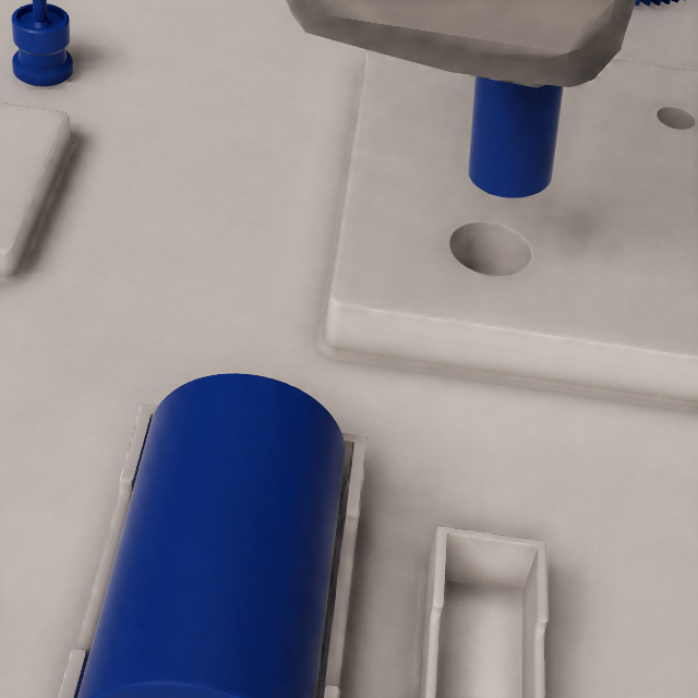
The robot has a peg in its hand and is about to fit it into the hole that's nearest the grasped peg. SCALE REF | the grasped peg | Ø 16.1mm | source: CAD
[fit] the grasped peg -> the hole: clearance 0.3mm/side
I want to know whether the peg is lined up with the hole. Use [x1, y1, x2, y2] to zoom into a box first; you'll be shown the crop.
[310, 50, 620, 360]
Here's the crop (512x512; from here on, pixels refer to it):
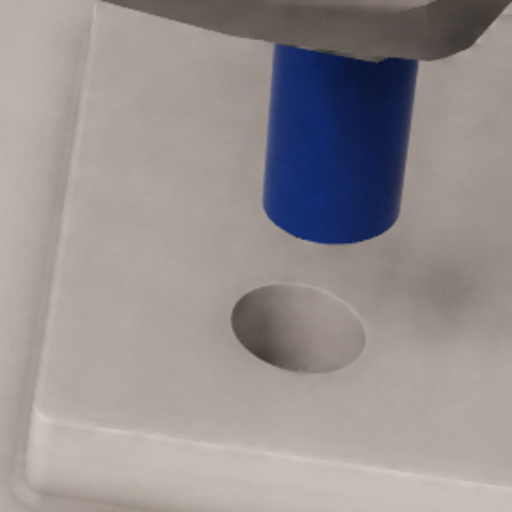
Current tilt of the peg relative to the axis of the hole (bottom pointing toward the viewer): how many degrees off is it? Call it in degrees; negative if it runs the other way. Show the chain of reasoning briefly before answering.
If it were straight, the peg would be seen about 54° from end-on
It's seen about 55° from end-on
Its upper end leans 55 - 54 = 1° away from the viewer, so its bottom points toward the viewer
Answer: 1
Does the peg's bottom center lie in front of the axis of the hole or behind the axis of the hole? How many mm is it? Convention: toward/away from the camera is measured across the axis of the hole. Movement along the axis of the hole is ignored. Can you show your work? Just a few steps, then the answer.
Bottom at (330, 206), hole at (299, 326)
Gap along the axis ≈ 21.0 mm
Pushed straight in, it lands at (297, 341)
Its miss has a component of 15.0 px toward the viewer
Scale that way ≈ 5.1 px/mm
Offset = 15.0 / 5.1 = 2.9 mm
Answer: 2.9 mm in front
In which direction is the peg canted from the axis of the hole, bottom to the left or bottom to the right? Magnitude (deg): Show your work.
Bottom at (330, 206)
10 mm back along its center line: (338, 134)
If it were straight, that would be at (348, 136)
The difference has a component of 10.3 px to the left
At about 8.81 px/mm, that's 10.3 / 8.81 = 1.2 mm
Its upper end leans asin(1.2 / 10) = 7° that way, so its bottom points to the right
Answer: 7 degrees right
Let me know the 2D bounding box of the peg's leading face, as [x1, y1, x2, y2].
[261, 166, 399, 247]
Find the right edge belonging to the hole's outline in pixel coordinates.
(365, 342)
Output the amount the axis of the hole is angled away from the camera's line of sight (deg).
51
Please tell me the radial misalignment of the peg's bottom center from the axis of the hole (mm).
2.9
